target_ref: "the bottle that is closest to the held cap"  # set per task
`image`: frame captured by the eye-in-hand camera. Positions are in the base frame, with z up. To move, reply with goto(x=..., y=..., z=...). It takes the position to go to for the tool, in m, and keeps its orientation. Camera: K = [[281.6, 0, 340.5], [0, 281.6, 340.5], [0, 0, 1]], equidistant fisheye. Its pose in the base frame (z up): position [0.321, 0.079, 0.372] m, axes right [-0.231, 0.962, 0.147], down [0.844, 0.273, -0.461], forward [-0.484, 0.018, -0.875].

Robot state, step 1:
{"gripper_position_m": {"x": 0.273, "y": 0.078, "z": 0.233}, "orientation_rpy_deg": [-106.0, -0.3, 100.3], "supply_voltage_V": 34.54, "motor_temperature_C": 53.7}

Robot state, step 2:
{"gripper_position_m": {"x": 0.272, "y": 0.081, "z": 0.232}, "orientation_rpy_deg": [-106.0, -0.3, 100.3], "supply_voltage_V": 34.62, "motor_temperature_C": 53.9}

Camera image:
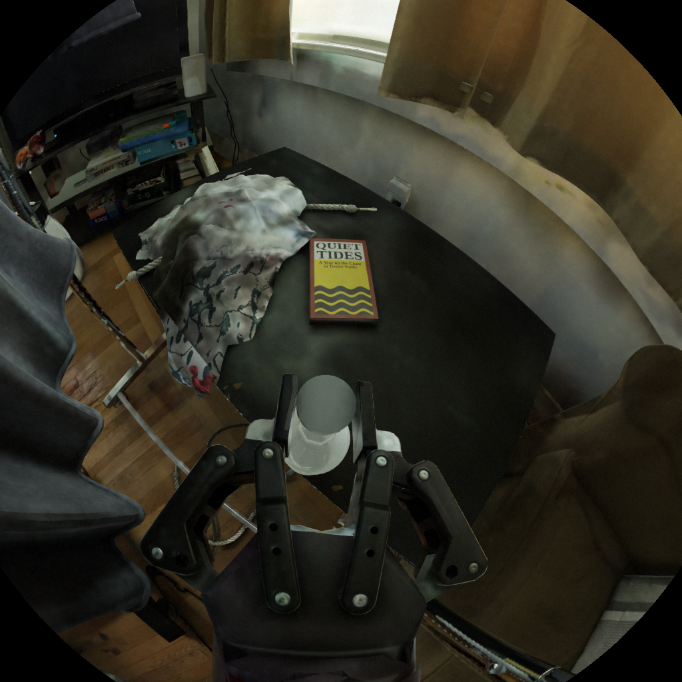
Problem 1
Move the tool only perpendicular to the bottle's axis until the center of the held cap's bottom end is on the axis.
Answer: goto(x=0.276, y=0.081, z=0.232)
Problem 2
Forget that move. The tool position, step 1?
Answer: {"x": 0.273, "y": 0.078, "z": 0.233}
